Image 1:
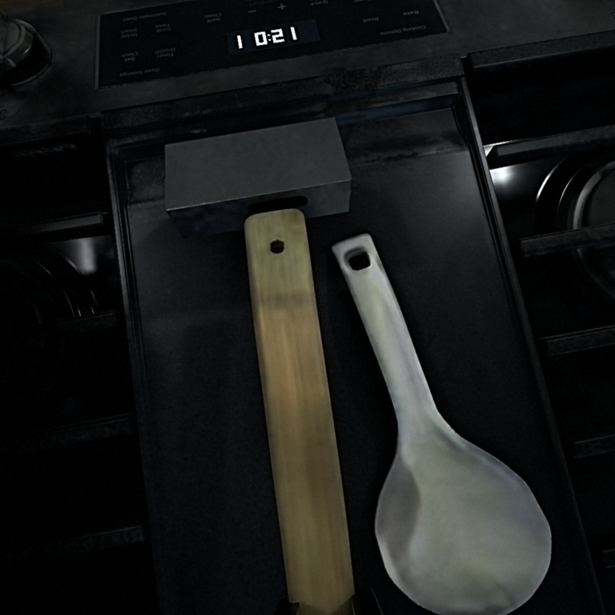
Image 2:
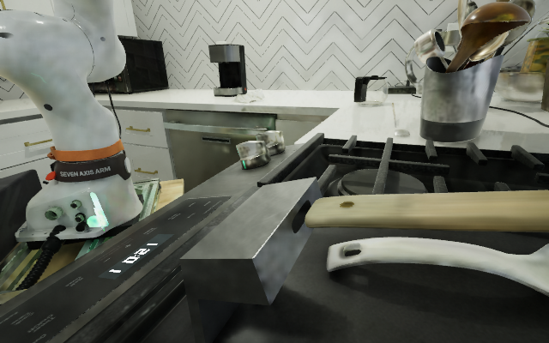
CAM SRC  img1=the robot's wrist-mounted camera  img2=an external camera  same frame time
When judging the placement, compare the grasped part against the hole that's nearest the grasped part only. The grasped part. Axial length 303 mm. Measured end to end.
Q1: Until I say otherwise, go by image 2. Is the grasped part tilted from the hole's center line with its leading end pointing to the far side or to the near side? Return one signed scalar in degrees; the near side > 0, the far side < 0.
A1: +0.9

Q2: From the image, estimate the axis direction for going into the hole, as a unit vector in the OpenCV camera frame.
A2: [-0.86, 0.16, 0.49]

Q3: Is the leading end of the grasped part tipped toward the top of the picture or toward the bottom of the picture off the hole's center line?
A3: up

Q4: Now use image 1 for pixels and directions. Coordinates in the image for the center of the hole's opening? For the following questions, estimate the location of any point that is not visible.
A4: (277, 205)

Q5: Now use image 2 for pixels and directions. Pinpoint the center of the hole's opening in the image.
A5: (302, 215)

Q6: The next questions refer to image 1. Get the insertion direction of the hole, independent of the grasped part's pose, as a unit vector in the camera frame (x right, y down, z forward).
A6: [-0.16, -0.90, 0.41]

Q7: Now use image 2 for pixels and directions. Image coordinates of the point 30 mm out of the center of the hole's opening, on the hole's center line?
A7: (360, 210)

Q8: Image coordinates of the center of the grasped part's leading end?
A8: (312, 211)

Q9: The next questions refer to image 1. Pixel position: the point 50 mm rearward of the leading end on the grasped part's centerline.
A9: (288, 322)

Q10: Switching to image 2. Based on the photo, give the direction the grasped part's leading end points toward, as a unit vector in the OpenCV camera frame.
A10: [-0.87, 0.09, 0.49]

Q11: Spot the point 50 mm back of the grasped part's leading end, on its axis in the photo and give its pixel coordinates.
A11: (426, 208)

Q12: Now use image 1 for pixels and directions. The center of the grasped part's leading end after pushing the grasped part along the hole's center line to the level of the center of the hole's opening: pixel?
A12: (271, 202)

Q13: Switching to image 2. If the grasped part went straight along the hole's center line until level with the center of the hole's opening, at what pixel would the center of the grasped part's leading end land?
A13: (299, 213)

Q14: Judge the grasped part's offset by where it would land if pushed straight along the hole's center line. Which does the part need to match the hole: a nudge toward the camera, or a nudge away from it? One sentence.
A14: It needs a nudge away from the camera.

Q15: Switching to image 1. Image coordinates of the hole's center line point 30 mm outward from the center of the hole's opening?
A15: (286, 261)

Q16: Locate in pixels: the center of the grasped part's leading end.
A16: (273, 214)

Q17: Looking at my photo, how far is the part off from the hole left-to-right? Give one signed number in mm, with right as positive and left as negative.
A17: -2.4 mm

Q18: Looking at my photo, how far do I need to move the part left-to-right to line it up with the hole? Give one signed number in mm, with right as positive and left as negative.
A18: +2.4 mm
